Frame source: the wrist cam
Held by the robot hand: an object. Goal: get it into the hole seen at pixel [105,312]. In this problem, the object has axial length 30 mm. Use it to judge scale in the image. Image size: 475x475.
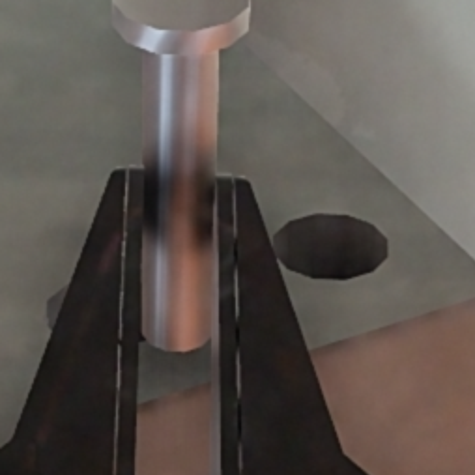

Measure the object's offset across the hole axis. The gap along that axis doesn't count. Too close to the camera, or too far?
Too close.
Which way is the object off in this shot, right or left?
It's off to the right.
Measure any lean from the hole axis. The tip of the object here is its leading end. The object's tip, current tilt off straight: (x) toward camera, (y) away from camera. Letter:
y
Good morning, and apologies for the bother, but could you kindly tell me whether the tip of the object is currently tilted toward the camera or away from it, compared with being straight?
Away
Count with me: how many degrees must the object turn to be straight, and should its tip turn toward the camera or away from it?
3.6 degrees, toward the camera.
